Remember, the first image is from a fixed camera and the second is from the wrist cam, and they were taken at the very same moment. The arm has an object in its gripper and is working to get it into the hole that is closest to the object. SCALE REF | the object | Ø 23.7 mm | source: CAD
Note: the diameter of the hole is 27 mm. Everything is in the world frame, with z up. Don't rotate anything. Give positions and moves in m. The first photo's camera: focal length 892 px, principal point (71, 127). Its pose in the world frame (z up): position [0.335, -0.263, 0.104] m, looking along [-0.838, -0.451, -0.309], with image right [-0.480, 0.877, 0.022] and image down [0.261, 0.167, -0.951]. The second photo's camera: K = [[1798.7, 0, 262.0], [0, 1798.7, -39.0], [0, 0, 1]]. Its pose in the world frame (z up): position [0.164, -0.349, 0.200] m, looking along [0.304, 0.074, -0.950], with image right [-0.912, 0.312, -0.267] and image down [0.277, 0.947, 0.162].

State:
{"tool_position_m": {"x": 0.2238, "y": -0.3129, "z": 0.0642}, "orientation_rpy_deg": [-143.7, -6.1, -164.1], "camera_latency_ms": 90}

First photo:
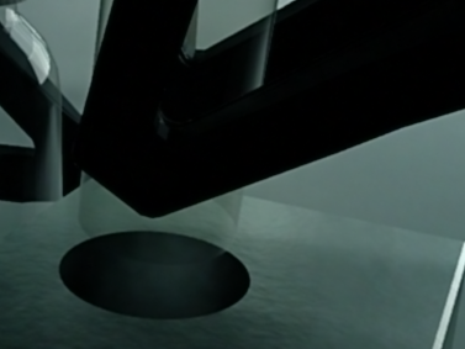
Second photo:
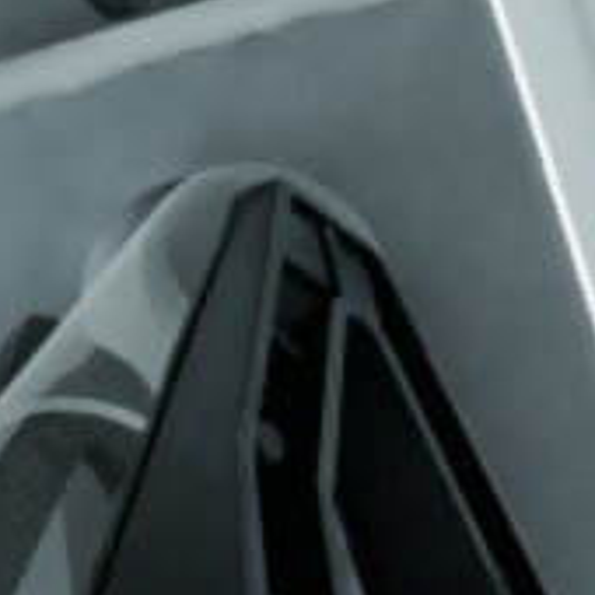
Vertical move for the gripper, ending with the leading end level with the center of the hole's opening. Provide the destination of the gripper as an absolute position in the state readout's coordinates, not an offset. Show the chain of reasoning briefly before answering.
Now at {"x": 0.2238, "y": -0.3129, "z": 0.0642}
Move by {"x": 0.0000, "y": 0.0000, "z": -0.0045}
x: 0.2238 + 0.0000 = 0.2238
y: -0.3129 + 0.0000 = -0.3129
z: 0.0642 - 0.0045 = 0.0597
So: {"x": 0.2238, "y": -0.3129, "z": 0.0597}
